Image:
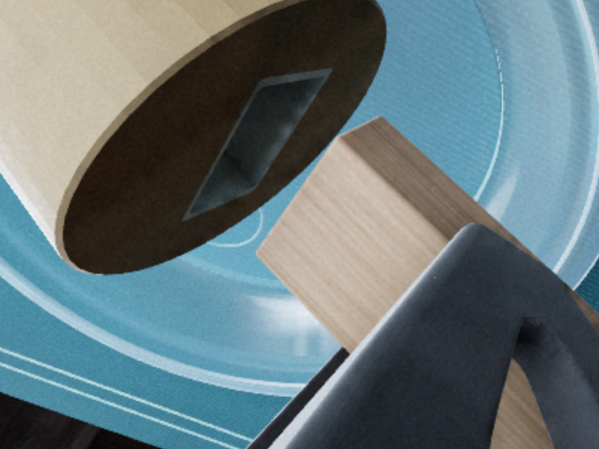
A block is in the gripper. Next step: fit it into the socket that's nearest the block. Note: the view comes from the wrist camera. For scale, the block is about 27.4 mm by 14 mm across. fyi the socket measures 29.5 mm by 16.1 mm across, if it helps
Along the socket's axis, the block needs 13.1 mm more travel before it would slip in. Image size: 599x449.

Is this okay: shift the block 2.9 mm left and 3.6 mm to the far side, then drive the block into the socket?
Not yet. Tilt the block's rear end 3 degrees left and 3 degrees to the near side, pivoting on its leading end. Then make that move, and guide it straight in.
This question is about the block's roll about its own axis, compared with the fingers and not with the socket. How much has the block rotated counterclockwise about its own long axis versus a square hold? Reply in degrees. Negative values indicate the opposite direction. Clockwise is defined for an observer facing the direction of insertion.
-1
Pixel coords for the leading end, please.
(316, 184)
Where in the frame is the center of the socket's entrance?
(257, 145)
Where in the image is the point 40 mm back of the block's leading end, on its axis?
(511, 375)
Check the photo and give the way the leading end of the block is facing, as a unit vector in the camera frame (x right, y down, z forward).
[-0.72, -0.67, 0.18]
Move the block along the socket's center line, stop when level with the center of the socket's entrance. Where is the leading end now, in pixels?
(264, 127)
